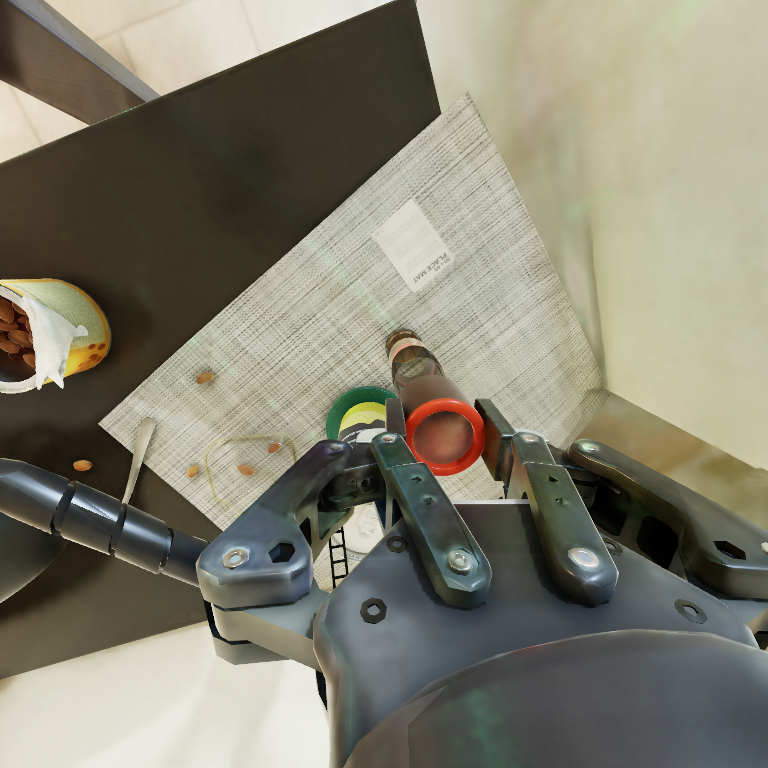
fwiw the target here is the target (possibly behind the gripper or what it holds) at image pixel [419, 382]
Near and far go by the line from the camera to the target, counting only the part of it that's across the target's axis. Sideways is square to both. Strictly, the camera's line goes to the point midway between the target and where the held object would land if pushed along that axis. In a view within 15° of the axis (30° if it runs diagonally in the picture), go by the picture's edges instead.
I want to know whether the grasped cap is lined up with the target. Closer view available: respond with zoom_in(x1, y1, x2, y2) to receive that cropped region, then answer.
zoom_in(350, 350, 480, 480)
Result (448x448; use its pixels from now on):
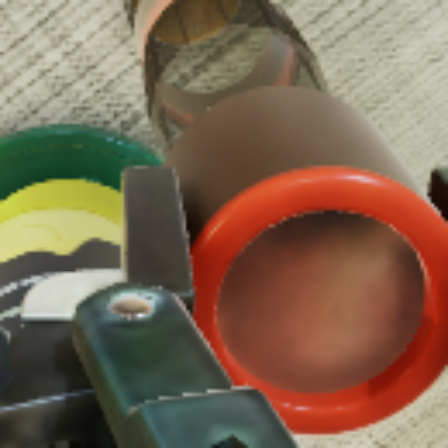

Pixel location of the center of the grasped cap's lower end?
(277, 203)

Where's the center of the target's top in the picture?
(240, 112)

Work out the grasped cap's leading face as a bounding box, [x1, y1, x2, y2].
[154, 84, 399, 315]

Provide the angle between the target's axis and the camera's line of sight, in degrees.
20 degrees

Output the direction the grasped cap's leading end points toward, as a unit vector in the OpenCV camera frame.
[-0.01, -0.32, 0.95]

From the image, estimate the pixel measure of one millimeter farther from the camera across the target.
5.2

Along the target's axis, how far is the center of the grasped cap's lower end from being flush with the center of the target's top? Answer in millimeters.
33.0 mm

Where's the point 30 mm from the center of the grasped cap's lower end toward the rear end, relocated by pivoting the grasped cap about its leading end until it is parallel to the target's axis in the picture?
(311, 291)

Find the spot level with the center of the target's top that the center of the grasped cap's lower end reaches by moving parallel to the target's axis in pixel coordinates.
(249, 133)

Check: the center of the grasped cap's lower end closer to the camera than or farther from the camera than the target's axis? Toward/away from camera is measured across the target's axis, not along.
farther

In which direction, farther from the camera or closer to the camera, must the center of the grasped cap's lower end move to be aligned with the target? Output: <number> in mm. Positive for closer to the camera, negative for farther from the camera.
4.3
